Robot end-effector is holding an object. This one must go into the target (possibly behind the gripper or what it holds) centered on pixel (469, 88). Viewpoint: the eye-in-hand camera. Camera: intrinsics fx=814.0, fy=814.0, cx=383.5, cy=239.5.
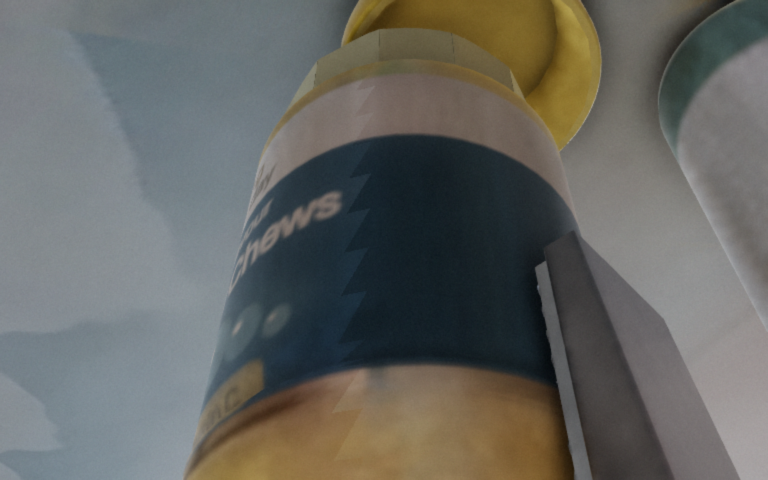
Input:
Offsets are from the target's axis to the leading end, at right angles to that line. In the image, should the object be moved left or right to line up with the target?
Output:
Right
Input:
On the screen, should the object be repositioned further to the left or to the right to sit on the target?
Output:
It should be repositioned further to the right.
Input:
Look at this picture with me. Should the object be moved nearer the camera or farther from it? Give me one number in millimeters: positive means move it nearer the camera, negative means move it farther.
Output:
+1.4 mm
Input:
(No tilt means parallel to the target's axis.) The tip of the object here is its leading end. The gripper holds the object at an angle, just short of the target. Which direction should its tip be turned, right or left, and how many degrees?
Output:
Left, 3 degrees
